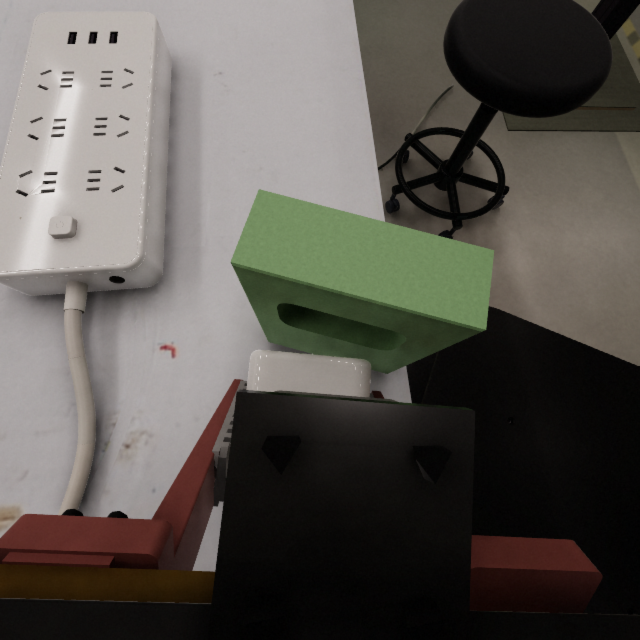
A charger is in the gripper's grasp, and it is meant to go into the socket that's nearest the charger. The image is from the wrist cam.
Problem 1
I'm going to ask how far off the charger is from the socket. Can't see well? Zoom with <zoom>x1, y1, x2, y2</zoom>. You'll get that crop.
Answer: <zoom>140, 160, 420, 440</zoom>
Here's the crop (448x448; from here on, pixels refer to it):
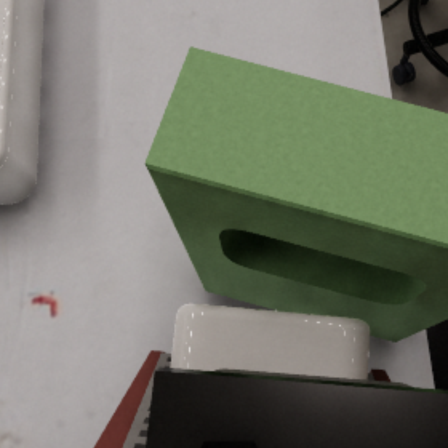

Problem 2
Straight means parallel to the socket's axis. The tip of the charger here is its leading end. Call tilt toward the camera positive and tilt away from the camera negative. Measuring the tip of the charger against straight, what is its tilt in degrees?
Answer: +11°

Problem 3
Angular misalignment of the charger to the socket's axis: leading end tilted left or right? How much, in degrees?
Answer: 10° left

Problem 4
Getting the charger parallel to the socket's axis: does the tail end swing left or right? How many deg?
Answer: 10° left

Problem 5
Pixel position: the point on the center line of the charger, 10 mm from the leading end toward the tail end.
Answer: (271, 350)

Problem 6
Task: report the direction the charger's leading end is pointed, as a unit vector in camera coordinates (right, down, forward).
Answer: [0.09, -0.99, 0.11]

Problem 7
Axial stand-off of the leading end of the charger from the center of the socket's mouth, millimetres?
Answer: 12.2 mm

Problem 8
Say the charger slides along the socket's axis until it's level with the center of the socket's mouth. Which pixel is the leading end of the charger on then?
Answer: (287, 267)

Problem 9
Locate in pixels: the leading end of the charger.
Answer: (275, 311)

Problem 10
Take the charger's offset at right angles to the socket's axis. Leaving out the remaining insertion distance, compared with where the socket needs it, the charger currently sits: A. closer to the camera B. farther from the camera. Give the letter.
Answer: B

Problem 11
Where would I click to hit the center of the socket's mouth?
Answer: (318, 270)
